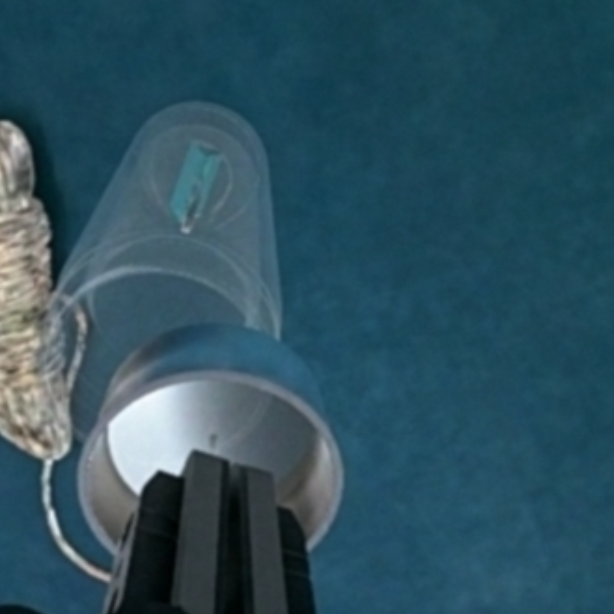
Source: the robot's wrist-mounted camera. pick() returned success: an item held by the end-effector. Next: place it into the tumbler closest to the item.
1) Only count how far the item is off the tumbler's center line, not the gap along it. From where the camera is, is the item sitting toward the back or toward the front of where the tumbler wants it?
front
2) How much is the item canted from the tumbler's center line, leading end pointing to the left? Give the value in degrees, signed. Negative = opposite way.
+1
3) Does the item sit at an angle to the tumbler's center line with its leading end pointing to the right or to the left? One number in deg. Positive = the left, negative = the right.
+1
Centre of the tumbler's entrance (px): (157, 370)
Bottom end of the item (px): (214, 420)
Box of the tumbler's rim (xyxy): [50, 275, 262, 458]
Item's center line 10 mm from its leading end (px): (213, 448)
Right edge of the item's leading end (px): (322, 431)
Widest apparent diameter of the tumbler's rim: 214 px
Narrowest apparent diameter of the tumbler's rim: 182 px
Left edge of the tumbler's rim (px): (50, 358)
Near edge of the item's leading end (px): (229, 323)
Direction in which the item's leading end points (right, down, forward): [-0.05, -0.36, 0.93]
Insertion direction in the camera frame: [-0.03, -0.36, 0.93]
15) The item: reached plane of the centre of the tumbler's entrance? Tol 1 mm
No
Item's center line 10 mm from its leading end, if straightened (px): (212, 448)
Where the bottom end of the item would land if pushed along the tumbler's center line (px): (218, 347)
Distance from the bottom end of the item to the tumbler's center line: 17.0 mm
